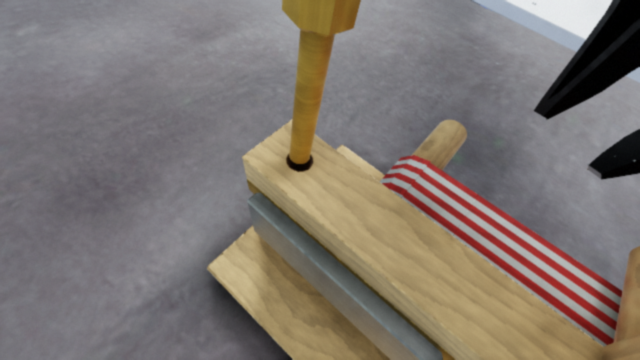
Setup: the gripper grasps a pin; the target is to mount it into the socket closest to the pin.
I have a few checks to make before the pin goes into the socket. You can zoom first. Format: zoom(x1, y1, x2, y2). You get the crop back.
zoom(250, 100, 350, 200)
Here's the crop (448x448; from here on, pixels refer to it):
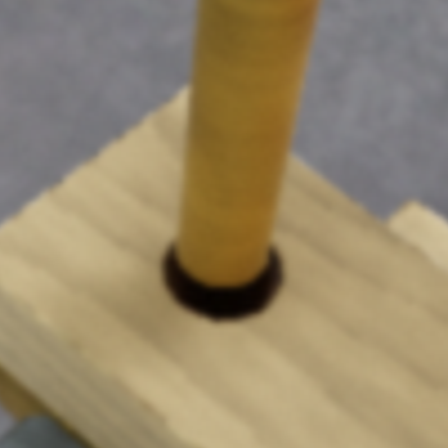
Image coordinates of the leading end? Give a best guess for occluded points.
(220, 259)
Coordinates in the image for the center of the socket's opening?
(223, 270)
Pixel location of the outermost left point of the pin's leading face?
(174, 254)
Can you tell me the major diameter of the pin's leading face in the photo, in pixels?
92 px
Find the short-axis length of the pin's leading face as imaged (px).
76 px
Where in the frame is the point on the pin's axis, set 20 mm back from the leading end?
(251, 46)
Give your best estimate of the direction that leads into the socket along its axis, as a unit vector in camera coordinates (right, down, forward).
[-0.11, 0.52, 0.85]
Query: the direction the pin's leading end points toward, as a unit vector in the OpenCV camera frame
[-0.14, 0.48, 0.86]
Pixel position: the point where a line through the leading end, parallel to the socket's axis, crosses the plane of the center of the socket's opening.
(219, 270)
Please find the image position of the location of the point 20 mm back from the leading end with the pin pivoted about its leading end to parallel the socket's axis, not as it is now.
(238, 32)
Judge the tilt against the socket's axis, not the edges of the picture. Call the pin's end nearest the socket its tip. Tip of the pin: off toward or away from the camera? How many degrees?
Away, 2°
